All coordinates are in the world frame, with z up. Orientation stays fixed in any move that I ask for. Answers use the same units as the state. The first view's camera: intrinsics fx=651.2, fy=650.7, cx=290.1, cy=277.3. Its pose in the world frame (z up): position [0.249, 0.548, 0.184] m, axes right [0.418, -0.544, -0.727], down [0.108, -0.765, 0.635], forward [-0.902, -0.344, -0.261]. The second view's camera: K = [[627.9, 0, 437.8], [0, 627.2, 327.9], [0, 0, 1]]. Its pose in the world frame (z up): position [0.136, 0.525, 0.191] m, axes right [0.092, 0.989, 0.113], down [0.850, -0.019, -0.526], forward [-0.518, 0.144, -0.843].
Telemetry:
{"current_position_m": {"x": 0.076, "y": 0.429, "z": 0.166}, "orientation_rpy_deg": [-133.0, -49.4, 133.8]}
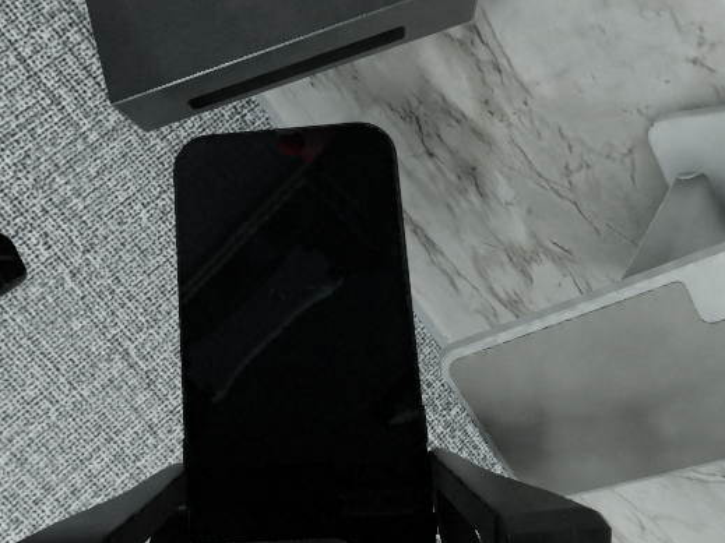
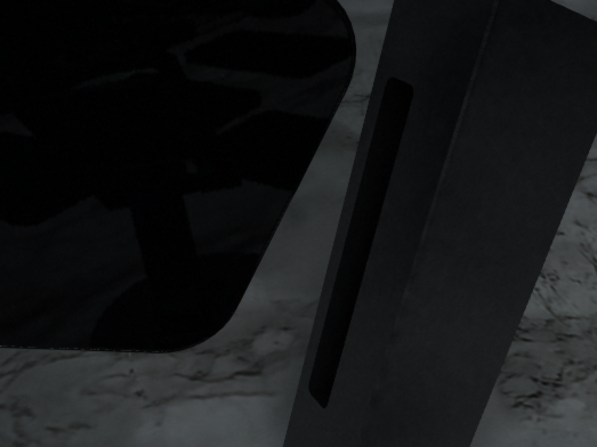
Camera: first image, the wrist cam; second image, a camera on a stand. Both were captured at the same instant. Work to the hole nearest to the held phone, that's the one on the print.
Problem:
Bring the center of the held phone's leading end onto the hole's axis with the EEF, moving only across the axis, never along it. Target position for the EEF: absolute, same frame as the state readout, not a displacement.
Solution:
{"x": 0.085, "y": 0.429, "z": 0.159}
